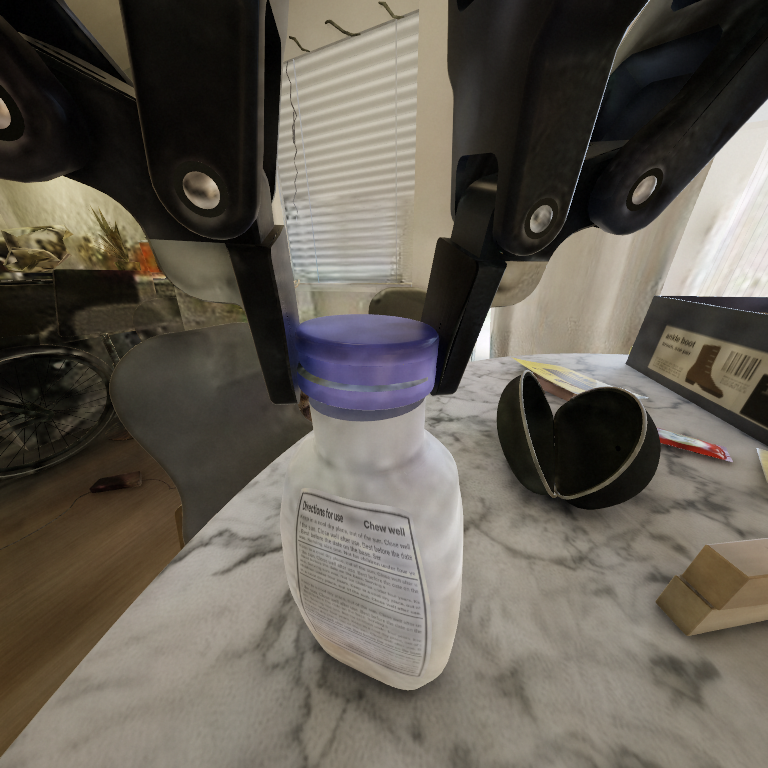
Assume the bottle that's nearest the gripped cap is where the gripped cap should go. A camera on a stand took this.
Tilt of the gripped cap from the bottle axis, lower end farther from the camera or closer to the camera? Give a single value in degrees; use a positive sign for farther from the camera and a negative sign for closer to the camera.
0.7

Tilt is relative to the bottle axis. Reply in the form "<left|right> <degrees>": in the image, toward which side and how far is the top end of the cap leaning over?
right 3.1

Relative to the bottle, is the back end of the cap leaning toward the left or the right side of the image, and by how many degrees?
Toward the right side, 3.1 degrees

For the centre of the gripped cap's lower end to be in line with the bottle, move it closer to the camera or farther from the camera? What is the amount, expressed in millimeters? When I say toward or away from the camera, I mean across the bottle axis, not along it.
0.0 mm
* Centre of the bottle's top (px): (367, 390)
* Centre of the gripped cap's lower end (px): (366, 376)
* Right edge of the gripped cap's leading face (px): (432, 377)
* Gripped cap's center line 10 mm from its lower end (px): (367, 344)
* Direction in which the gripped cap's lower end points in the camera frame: [-0.04, 0.91, 0.42]
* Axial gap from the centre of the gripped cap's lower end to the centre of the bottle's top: 4.4 mm
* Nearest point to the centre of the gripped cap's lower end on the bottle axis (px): (366, 376)
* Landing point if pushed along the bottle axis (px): (367, 390)
